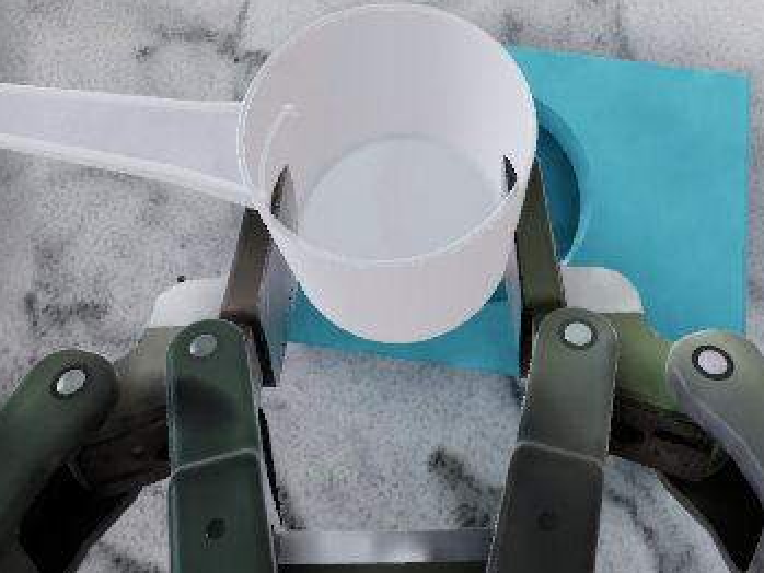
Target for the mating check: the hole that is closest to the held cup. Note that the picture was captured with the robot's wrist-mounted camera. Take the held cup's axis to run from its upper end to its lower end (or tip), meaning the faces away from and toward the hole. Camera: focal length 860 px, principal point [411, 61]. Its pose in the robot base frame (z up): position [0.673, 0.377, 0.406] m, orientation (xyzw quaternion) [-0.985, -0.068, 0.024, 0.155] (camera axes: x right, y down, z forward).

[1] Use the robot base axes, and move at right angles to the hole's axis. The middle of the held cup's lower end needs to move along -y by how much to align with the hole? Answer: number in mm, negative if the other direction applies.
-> -13.9
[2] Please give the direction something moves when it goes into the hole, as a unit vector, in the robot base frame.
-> [0.00, 0.00, -1.00]
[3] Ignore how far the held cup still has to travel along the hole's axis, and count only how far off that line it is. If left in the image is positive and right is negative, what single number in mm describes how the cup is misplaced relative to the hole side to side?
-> +17.4 mm
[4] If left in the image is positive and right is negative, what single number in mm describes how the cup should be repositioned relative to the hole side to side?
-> -17.4 mm
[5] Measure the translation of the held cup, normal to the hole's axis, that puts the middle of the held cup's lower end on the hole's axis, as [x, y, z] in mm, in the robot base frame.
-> [15.6, 13.9, 0.0]
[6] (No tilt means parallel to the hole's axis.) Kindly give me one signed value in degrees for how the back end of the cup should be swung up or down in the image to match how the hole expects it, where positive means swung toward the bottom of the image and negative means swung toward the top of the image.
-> +14°
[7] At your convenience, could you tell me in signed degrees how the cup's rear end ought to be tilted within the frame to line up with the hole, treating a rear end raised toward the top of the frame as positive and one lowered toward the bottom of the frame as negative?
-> -14°
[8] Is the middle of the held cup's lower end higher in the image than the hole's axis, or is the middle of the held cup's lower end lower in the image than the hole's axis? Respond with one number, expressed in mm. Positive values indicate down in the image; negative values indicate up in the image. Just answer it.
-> +11.5
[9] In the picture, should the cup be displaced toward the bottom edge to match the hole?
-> No
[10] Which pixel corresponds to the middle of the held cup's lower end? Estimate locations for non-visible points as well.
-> [401, 232]
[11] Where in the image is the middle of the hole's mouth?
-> [481, 188]
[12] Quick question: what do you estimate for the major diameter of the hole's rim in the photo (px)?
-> 222
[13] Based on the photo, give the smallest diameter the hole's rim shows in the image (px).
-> 218
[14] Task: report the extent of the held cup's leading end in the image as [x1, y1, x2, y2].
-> [292, 135, 510, 344]
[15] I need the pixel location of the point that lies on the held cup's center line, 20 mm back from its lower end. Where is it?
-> [395, 193]
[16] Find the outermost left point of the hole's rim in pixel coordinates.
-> [371, 189]
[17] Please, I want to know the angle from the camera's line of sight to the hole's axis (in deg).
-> 10
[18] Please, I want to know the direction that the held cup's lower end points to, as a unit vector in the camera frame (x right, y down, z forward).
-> [0.04, 0.53, 0.85]
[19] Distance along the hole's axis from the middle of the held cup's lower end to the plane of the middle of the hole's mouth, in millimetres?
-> Can't tell exactly from nearly end-on: about 7 to 28 mm. A look from the side would help.
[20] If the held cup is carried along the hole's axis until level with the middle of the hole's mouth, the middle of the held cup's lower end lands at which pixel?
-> [403, 241]
